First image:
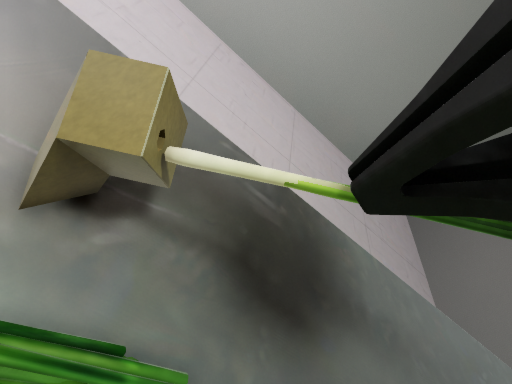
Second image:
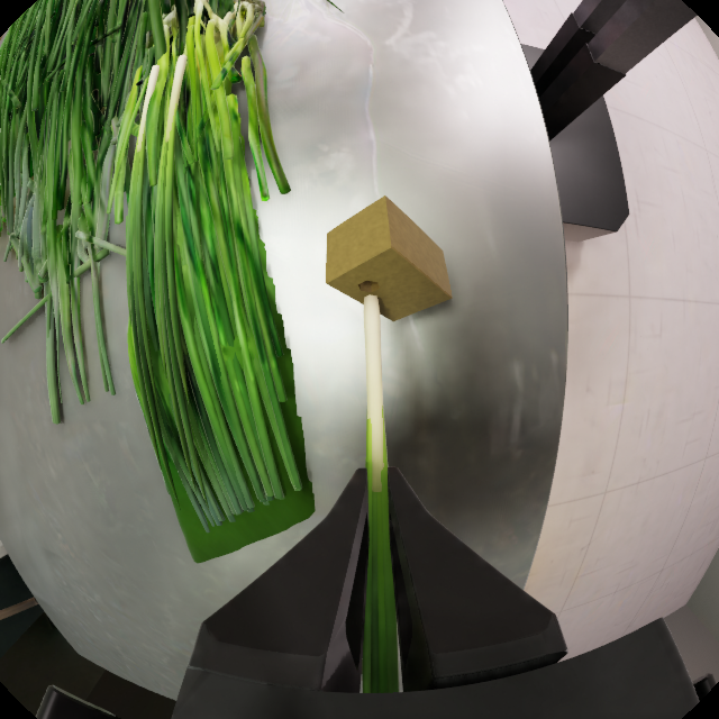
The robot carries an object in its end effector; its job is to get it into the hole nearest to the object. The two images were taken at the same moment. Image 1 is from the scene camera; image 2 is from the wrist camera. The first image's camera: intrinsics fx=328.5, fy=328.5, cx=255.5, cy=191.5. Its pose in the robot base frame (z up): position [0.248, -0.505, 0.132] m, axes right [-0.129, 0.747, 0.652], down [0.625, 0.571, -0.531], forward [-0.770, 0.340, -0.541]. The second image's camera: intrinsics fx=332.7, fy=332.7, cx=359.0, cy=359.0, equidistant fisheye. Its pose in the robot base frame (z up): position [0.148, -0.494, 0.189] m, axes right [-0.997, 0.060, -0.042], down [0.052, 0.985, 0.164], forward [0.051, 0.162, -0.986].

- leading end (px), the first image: x=164, y=152
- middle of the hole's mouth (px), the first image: x=161, y=140
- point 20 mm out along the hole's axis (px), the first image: x=215, y=152
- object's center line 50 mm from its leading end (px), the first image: x=295, y=181
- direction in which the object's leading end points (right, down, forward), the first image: [-0.98, -0.21, 0.00]
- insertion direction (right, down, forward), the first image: [-0.98, -0.22, -0.01]
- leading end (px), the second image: x=371, y=296
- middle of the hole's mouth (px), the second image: x=369, y=286
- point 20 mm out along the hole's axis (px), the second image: x=371, y=331
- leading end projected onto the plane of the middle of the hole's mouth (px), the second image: x=370, y=294
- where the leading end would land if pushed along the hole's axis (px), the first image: x=161, y=152
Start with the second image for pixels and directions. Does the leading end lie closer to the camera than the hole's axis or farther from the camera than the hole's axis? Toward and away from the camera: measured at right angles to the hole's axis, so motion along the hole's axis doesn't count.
farther
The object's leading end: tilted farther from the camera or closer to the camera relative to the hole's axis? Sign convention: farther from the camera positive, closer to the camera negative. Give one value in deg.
0.6
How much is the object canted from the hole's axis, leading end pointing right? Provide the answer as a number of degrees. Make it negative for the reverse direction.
0.5
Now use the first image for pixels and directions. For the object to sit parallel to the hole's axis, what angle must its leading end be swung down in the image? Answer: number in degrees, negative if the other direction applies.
-0.2
